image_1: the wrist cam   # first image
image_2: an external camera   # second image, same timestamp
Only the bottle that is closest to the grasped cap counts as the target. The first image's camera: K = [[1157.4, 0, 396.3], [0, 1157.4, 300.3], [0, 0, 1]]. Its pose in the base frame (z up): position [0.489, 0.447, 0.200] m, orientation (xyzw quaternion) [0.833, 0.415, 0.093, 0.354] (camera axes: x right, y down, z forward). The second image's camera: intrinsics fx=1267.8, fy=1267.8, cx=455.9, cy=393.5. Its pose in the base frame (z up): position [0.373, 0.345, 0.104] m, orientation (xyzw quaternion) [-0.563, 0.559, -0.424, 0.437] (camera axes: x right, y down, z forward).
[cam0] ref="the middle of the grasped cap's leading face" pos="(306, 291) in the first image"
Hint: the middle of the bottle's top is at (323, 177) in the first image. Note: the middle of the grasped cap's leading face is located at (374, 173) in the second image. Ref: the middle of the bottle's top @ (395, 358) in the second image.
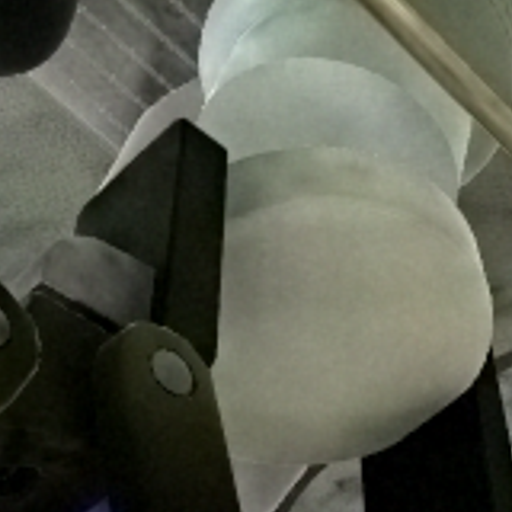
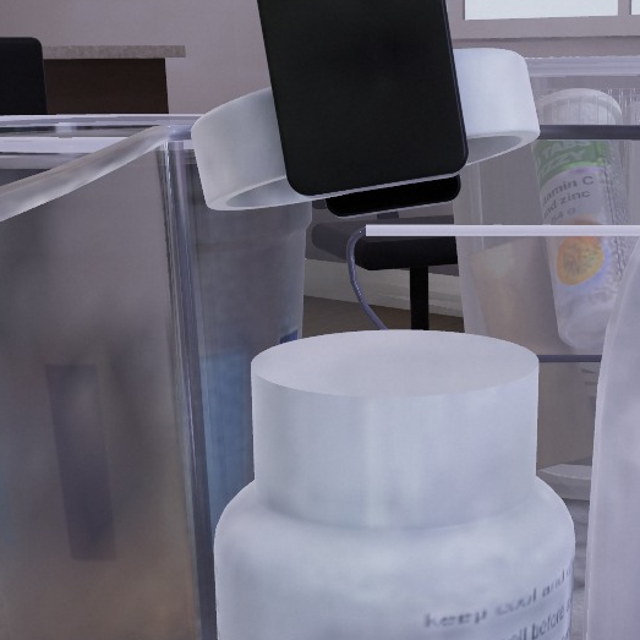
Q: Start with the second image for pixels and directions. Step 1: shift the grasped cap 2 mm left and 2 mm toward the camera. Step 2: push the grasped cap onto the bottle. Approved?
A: Not yet. That move goes the wrong way. Tilt the grasped cap's tail end 11° right and 11° toward the camera, pivoting on its leading end. Move the grasped cap 2 mm right and 2 mm toward the camera. Then guide it straight on.
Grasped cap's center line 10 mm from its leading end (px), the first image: (312, 343)
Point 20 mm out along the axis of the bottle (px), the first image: (296, 263)
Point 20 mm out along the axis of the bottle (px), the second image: (392, 217)
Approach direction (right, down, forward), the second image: [0.01, 0.97, 0.26]
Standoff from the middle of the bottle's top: 26 mm
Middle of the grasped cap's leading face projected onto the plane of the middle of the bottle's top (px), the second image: (379, 356)
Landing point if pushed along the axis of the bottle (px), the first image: (340, 176)
